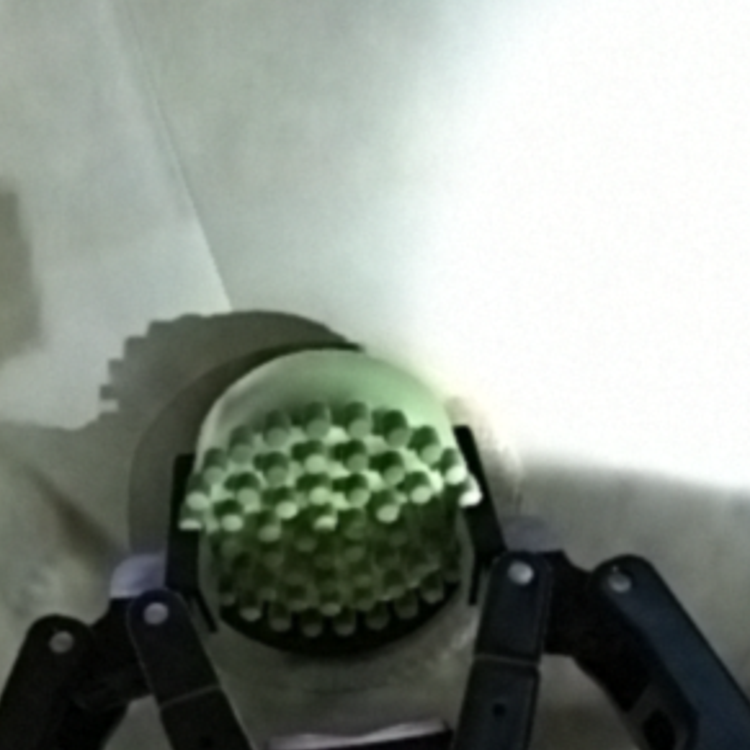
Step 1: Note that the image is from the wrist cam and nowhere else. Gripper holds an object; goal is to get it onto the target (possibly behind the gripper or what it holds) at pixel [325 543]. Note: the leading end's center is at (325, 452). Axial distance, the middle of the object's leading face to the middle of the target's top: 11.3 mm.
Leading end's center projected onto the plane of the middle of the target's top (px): (325, 435)
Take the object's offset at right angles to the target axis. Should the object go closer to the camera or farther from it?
Farther
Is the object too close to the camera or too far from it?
Too close
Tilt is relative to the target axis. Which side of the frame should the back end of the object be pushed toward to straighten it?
Left
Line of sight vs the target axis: 30°
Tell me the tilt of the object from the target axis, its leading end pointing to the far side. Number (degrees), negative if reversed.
-14
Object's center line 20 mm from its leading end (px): (329, 506)
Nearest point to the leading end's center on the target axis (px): (325, 564)
